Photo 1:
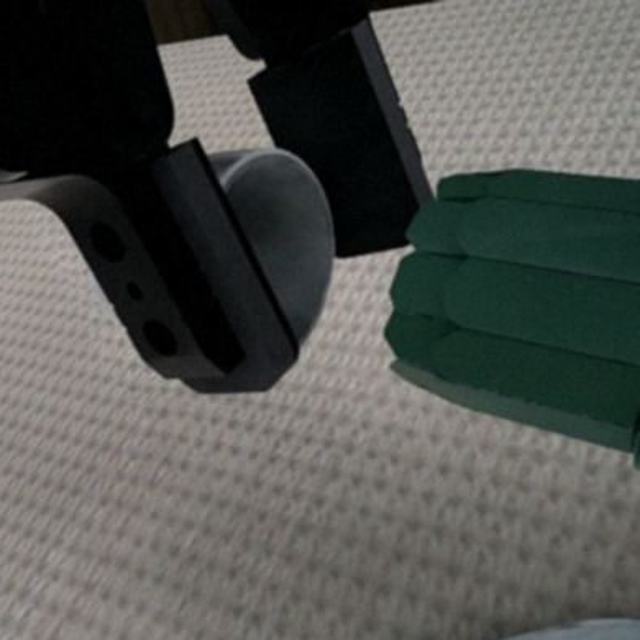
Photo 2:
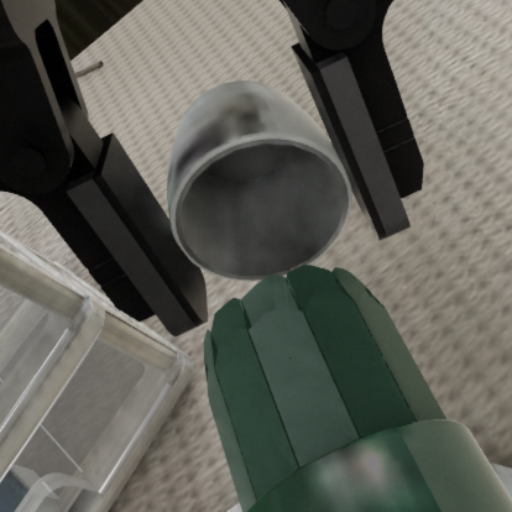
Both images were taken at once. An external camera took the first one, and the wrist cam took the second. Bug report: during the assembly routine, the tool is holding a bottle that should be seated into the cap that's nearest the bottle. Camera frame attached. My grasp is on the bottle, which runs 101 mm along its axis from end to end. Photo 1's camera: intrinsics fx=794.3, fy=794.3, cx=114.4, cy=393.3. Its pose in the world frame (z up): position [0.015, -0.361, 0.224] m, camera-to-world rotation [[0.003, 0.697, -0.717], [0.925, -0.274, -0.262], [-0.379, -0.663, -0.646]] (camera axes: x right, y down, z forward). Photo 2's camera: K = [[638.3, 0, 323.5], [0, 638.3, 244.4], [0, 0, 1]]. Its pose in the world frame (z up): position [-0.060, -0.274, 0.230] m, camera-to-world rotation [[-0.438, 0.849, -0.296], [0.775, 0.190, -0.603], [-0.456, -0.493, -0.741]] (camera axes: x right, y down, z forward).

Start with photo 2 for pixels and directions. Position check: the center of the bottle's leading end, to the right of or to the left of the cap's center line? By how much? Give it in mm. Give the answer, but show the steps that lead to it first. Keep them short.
Leading end at (285, 320), cap at (264, 214)
Gap along the axis ≈ 29.7 mm
Pushed straight in, it lands at (256, 219)
Its miss has a component of 9.1 px to the left
Scale that way ≈ 4.78 px/mm
Offset = 9.1 / 4.78 = 1.9 mm
So: 1.9 mm left
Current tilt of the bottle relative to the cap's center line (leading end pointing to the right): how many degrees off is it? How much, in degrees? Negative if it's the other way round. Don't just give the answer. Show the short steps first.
Leading end at (285, 320)
30 mm back along its center line: (353, 479)
If it were straight, that would be at (330, 472)
The difference has a component of 20.2 px to the right
At about 6.93 px/mm, that's 20.2 / 6.93 = 2.9 mm
Its rear end leans asin(2.9 / 30) = 6° that way, so its leading end points to the left
So: -6
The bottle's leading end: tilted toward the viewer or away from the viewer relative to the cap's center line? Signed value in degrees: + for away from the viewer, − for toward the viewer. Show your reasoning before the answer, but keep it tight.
If it were straight, the bottle would be seen about 48° from end-on
It's seen about 58° from end-on
Its rear end leans 58 - 48 = 10° away from the viewer, so its leading end points toward the viewer
So: -10
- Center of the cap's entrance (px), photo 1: (271, 263)
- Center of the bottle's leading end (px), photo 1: (428, 279)
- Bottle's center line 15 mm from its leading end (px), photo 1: (538, 299)
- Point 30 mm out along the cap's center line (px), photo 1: (436, 271)
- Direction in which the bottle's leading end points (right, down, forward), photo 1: [-0.75, -0.27, 0.60]
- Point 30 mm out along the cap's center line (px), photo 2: (296, 316)
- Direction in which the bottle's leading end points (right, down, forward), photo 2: [-0.37, -0.71, 0.60]
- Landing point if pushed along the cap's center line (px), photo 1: (264, 269)
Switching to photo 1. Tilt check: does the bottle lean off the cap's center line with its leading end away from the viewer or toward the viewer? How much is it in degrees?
9 deg toward
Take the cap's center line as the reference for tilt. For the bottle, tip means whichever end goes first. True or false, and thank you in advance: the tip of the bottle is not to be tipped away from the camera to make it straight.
False
